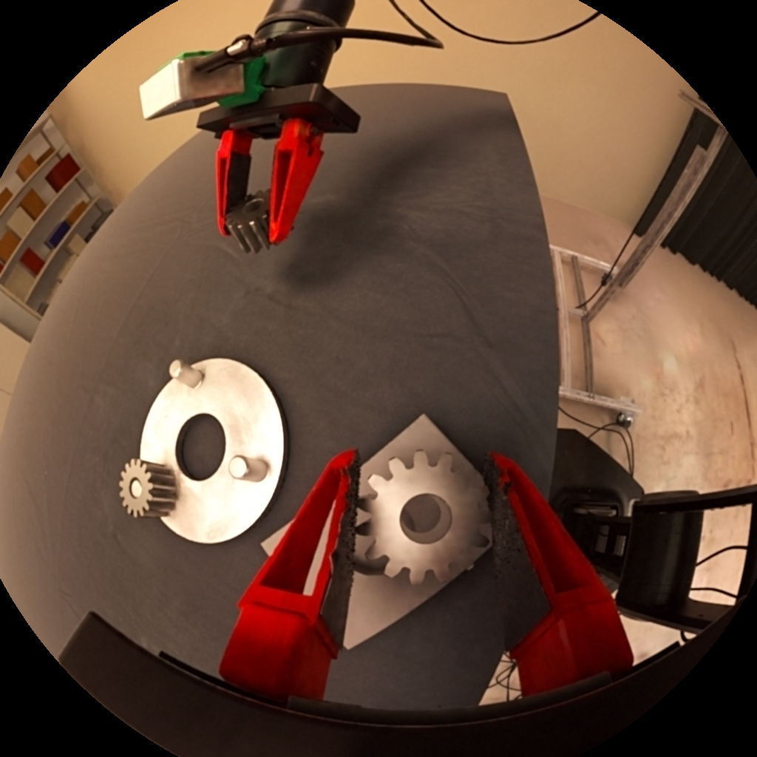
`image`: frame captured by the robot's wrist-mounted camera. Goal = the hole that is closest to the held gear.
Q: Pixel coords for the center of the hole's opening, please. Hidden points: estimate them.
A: x=372, y=535
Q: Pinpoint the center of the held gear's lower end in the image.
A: x=421, y=513
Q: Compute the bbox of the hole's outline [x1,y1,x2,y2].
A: [330, 494, 415, 575]
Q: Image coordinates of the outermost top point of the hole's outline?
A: x=372, y=493
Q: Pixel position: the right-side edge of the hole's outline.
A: x=416, y=535
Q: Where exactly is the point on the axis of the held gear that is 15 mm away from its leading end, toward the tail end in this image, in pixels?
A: x=423, y=516
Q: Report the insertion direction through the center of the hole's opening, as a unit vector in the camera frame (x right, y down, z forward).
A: [0.10, 0.37, 0.92]
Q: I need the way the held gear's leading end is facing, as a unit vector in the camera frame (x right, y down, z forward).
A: [0.09, 0.39, 0.92]
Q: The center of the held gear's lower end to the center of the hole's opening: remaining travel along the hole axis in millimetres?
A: Unclear when looking along the axis: probably 32 to 49 mm. A side view would help.
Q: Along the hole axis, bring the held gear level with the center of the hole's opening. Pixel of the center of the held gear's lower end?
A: x=418, y=507
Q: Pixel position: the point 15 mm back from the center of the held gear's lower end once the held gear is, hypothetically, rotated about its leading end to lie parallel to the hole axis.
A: x=423, y=517
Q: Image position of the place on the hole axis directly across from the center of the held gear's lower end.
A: x=359, y=550
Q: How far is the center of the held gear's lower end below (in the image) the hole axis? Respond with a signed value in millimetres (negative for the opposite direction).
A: -14.8
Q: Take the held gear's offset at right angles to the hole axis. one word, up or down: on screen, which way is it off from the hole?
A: up
